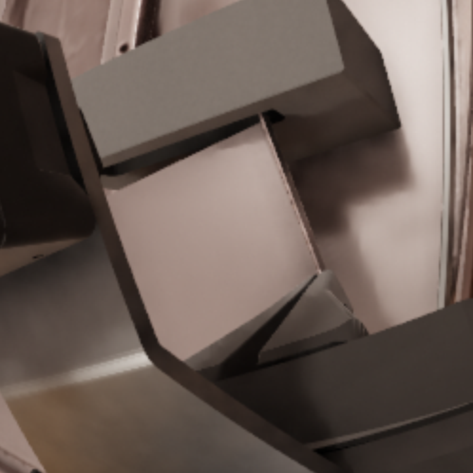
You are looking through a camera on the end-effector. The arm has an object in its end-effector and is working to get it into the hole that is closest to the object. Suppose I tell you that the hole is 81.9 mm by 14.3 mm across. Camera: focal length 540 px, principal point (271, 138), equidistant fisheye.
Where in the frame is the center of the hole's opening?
(182, 147)
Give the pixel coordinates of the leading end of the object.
(171, 161)
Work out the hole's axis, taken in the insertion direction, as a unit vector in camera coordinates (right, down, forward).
[-0.18, -0.94, 0.29]
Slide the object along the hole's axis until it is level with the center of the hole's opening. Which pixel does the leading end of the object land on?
(169, 145)
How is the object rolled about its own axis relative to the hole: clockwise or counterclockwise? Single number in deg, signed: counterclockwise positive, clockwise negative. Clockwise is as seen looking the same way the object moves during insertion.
-4
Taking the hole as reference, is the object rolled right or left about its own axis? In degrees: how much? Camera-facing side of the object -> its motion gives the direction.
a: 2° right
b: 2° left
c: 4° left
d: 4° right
d
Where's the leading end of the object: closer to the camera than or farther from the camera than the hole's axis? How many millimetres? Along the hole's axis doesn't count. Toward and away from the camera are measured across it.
Hard to tell from this view: probably between 7.0 mm closer and 3.0 mm farther. I'd look again from closer, or from another side.
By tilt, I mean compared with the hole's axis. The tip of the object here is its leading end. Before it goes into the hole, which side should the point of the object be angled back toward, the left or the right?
It should be angled back toward the right.
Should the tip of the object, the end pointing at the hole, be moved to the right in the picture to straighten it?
Yes
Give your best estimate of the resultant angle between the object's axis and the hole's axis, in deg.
9
